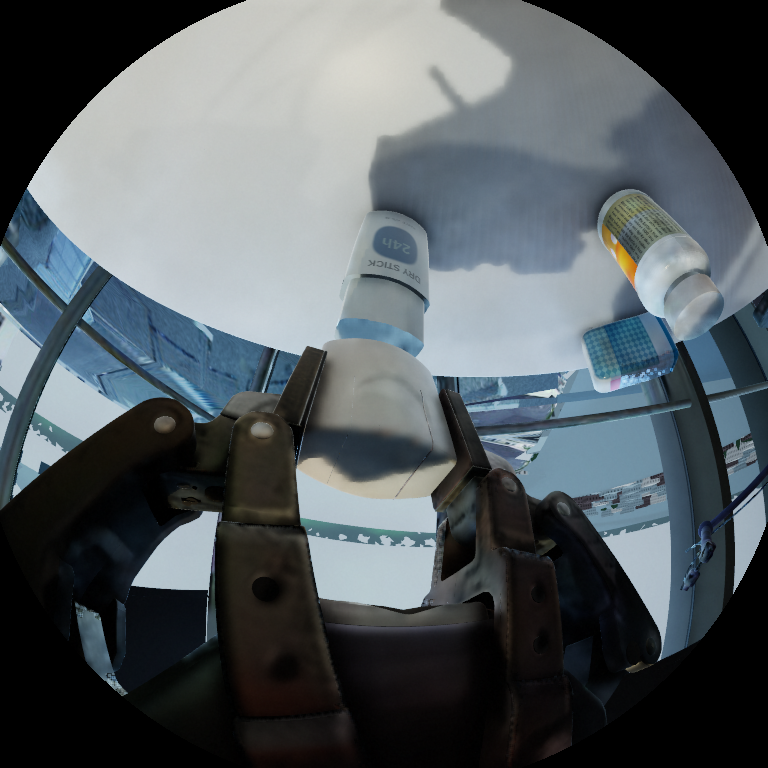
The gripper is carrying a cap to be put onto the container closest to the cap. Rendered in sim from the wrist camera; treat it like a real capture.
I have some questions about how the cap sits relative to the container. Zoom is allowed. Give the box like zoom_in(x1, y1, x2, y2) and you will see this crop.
zoom_in(230, 260, 550, 580)
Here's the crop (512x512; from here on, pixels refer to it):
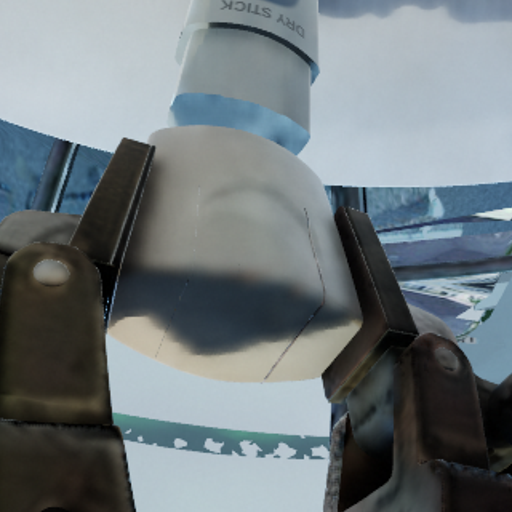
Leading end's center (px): (230, 185)
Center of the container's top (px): (237, 130)
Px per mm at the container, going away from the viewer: 2.2
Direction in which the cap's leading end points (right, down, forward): [-0.03, -0.57, 0.82]
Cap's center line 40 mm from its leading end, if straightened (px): (208, 350)
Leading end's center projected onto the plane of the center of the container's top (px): (238, 119)

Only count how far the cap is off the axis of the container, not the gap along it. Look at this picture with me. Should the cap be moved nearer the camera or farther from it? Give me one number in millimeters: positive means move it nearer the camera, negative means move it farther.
-5.0 mm

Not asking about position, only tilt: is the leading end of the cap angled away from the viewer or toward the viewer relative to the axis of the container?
Away

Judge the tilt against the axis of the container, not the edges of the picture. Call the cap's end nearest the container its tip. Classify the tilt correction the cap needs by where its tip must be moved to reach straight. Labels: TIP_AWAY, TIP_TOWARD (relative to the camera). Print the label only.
TIP_TOWARD

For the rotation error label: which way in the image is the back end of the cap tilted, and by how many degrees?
Right, 4°
